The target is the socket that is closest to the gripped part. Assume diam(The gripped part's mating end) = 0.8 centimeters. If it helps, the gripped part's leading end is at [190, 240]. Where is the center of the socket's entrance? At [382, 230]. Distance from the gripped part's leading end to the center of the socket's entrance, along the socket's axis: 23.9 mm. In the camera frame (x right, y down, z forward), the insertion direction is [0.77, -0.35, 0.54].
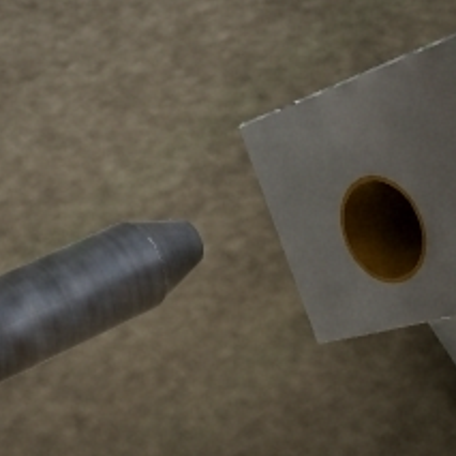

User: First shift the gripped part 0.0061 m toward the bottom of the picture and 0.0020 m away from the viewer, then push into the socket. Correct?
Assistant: No. Swing the gripped part's rear end 2.2° toward the top of the picture and 2.6° toward the viewer, pivoting on its leading end. Then make that move, and push it straight in.
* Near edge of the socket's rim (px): [417, 216]
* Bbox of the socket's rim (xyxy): [344, 180, 422, 278]
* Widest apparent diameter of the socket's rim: 102 px
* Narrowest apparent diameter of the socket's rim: 73 px
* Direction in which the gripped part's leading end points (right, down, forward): [0.77, -0.40, 0.50]
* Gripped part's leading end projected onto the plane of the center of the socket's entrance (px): [371, 166]
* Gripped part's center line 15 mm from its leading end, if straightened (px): [56, 295]
